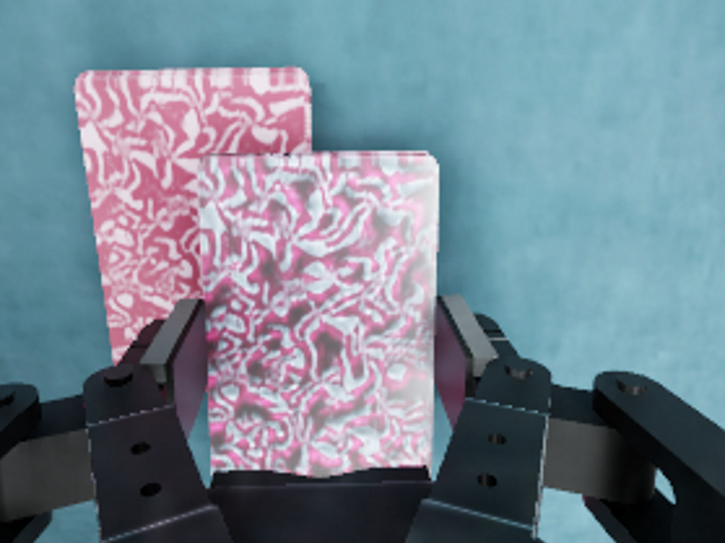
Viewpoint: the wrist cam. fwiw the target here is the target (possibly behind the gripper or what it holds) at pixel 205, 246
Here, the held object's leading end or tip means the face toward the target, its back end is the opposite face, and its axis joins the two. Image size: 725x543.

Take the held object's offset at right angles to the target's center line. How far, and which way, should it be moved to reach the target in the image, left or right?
33.9 mm left
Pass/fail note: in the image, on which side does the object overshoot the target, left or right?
Right
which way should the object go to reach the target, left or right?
left
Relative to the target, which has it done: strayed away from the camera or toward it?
away
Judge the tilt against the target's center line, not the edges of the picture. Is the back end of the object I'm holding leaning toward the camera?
Yes.
